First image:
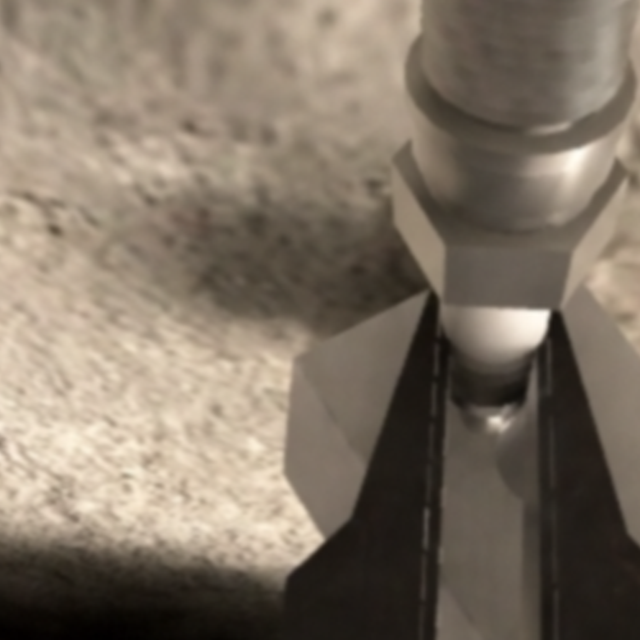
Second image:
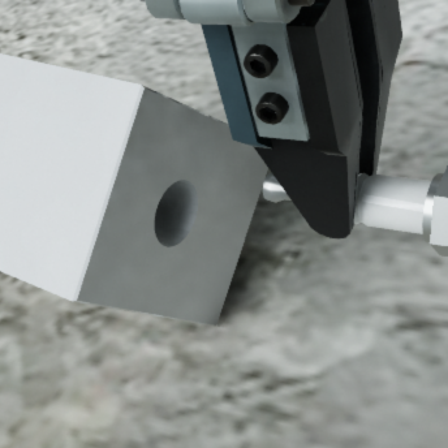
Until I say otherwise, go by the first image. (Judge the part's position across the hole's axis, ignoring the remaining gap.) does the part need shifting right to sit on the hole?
yes
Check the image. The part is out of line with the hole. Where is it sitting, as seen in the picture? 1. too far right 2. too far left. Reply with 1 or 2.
2
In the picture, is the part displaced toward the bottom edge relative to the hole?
Yes
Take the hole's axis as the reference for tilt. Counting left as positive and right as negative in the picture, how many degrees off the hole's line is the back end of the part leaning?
11°
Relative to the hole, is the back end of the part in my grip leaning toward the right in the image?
No
